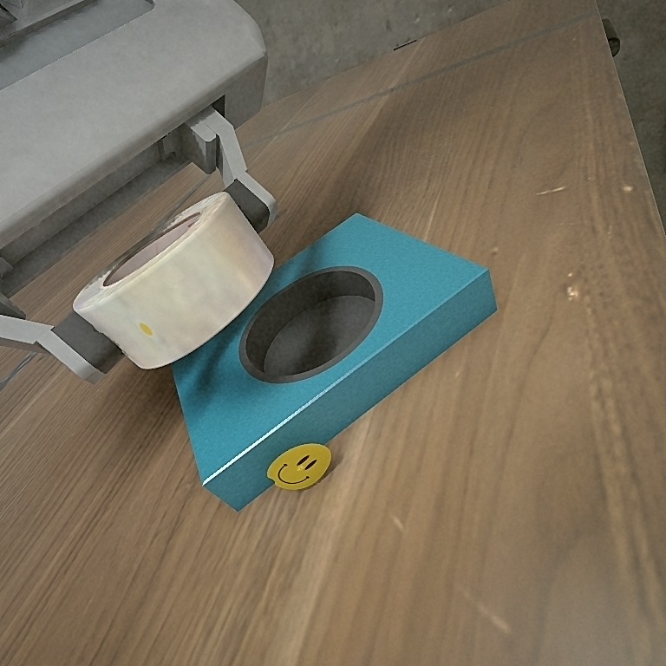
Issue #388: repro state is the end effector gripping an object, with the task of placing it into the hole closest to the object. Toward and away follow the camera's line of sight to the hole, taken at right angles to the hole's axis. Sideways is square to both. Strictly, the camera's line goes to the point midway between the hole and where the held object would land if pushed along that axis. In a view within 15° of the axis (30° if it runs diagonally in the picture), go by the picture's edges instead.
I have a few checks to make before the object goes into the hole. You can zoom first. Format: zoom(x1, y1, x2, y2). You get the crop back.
zoom(0, 170, 410, 580)
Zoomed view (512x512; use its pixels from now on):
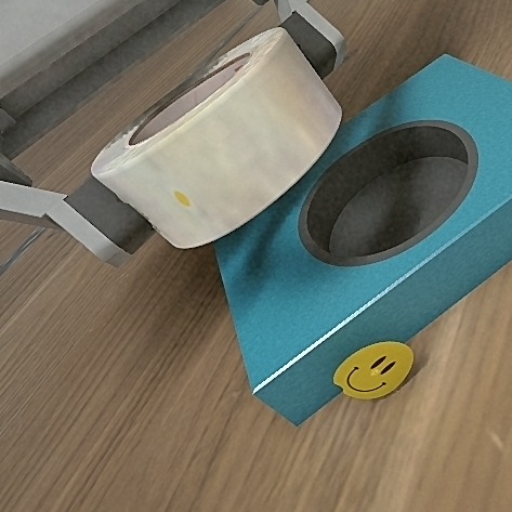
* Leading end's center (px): (256, 168)
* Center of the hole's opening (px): (385, 184)
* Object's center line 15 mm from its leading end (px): (224, 131)
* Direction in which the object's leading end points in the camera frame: [0.49, 0.70, 0.52]
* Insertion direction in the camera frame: [0.40, 0.68, 0.62]
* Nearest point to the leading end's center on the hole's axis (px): (334, 103)
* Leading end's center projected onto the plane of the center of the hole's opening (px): (320, 245)
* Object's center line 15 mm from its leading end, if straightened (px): (226, 131)
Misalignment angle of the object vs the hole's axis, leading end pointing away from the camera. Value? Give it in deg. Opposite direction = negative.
-7
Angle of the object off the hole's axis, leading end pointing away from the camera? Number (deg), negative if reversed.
-7
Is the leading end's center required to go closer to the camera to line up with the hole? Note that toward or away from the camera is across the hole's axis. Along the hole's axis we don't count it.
No
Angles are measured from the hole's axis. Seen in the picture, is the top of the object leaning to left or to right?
left
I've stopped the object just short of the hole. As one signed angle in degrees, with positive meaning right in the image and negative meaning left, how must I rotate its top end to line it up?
3°
